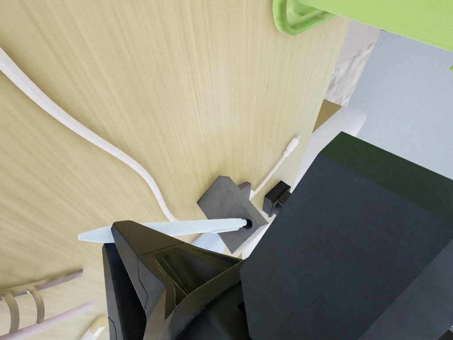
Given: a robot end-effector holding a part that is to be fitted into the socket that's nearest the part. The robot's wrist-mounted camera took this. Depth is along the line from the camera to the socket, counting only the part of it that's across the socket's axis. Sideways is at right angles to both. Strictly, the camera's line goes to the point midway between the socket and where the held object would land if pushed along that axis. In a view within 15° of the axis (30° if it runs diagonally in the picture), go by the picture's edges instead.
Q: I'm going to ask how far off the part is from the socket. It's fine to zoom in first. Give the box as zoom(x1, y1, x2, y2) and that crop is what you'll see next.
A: zoom(190, 160, 290, 260)
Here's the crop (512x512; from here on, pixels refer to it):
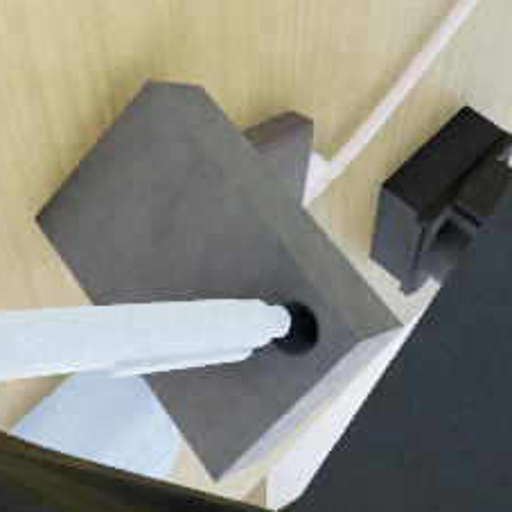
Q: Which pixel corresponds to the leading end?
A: (277, 321)
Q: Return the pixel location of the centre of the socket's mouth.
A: (293, 328)
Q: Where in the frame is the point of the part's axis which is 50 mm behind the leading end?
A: (116, 335)
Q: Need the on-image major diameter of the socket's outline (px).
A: 57 px
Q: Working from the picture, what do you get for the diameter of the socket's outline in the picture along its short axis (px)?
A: 48 px
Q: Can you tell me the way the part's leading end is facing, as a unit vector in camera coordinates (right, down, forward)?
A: [0.61, 0.15, 0.78]
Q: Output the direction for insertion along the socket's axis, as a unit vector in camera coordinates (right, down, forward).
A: [0.54, 0.08, 0.84]
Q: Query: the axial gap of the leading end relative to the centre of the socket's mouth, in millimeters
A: 2 mm
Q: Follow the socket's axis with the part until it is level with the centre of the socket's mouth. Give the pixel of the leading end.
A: (280, 320)
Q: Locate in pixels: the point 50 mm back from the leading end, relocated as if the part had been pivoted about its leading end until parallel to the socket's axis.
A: (138, 361)
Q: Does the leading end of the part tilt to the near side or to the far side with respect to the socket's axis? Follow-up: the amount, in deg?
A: near side, 3.7 degrees
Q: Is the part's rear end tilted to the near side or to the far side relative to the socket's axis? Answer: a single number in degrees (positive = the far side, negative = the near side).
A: +3.7
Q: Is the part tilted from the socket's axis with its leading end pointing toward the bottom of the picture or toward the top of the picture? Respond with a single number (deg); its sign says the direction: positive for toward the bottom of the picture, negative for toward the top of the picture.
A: +5.9
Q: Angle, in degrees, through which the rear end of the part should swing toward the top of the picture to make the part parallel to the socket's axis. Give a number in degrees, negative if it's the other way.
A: -5.9
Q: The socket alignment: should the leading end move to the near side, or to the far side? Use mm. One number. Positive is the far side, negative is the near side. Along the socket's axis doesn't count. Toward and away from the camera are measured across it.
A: -2
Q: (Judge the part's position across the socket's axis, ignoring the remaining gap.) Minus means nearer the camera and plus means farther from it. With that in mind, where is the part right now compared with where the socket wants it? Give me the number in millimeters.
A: +2 mm
